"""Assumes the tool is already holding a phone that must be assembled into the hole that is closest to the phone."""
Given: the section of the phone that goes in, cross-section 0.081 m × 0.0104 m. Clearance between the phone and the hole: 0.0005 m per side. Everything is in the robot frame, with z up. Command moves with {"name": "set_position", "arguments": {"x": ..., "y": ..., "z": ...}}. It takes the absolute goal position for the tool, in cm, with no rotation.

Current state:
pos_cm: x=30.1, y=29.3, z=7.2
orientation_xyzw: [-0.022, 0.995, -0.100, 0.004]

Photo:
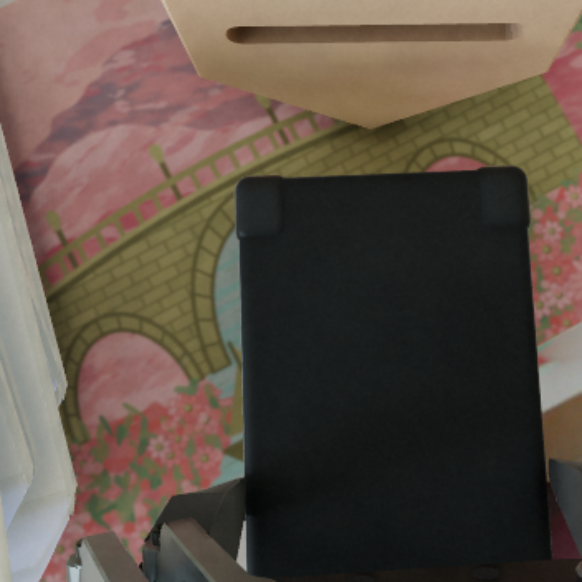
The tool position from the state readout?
x=30.1, y=29.3, z=7.2
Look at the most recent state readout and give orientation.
[-0.022, 0.995, -0.100, 0.004]
